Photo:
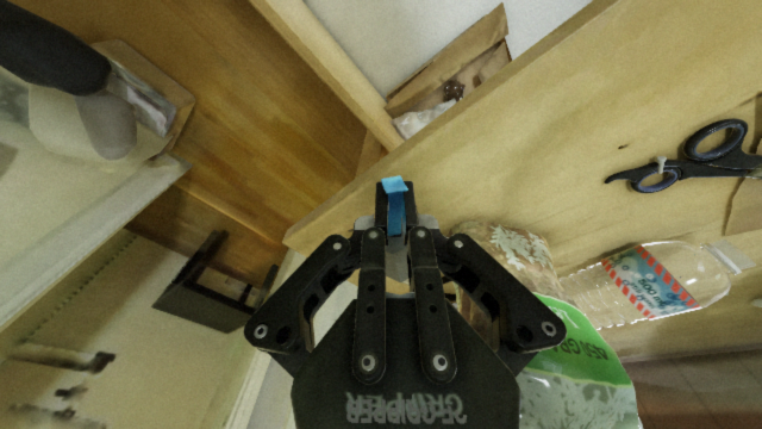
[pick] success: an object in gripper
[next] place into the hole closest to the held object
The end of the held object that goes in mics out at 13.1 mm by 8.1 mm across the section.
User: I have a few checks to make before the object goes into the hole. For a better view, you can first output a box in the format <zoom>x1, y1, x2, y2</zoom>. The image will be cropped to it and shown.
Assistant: <zoom>330, 160, 450, 280</zoom>
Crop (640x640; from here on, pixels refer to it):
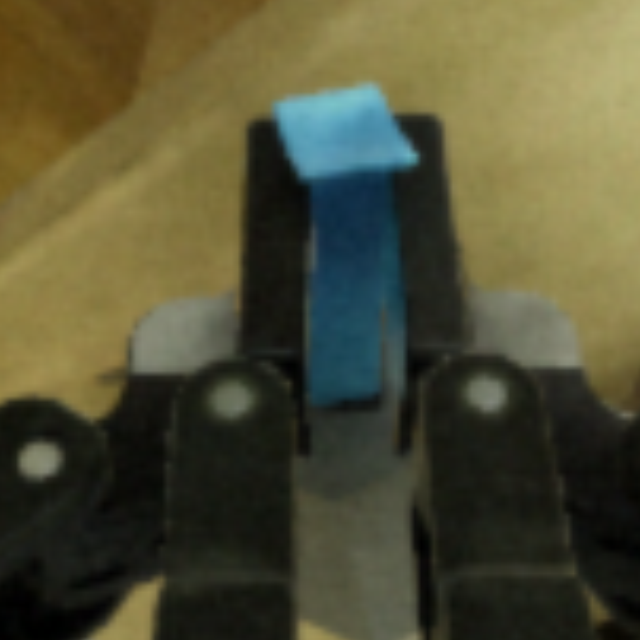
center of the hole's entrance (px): (338, 392)
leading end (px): (330, 382)
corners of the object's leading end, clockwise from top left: (283, 368), (365, 352), (378, 395), (294, 412)
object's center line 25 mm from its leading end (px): (331, 280)
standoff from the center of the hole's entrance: 3 mm
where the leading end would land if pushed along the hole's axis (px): (334, 395)
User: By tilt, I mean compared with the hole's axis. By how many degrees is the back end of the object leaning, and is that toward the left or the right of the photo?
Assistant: 8.4°, toward the right.
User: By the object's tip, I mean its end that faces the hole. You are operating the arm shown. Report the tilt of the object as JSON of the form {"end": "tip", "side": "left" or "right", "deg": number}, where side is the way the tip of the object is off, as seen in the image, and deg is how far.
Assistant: {"end": "tip", "side": "left", "deg": 8.4}
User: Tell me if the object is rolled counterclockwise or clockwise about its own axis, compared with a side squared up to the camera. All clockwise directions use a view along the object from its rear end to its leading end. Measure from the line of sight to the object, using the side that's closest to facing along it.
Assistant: counterclockwise
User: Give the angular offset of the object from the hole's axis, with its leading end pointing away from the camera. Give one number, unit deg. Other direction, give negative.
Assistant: 10.6
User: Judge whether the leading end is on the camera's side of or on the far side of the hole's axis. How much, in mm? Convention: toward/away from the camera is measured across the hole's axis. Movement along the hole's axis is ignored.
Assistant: 0 mm
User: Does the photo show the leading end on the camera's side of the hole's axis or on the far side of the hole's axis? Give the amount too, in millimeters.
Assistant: 0 mm
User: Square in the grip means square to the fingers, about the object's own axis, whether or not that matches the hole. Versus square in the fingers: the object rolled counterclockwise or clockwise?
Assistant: counterclockwise
